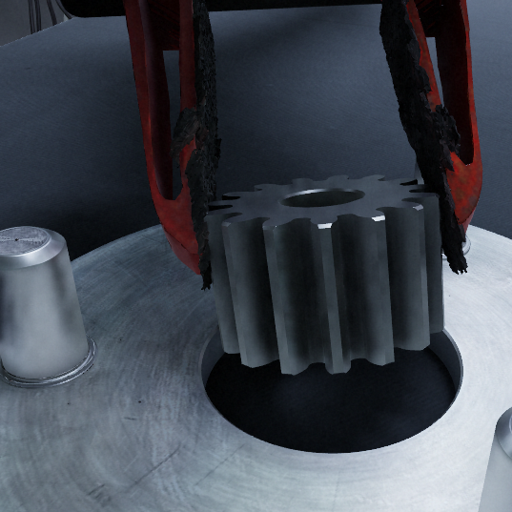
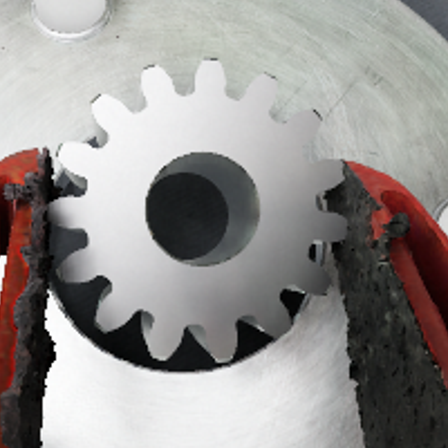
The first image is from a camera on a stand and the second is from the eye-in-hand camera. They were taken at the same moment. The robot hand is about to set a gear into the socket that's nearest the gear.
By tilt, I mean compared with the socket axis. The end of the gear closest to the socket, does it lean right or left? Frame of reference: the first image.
It leans right.

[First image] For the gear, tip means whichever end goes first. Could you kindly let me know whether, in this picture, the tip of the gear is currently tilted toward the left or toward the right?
The tip is tilted toward the right.

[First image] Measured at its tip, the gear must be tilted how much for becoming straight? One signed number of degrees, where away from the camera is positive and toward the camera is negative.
+14°

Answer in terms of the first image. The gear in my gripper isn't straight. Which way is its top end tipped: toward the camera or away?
Away from the camera.
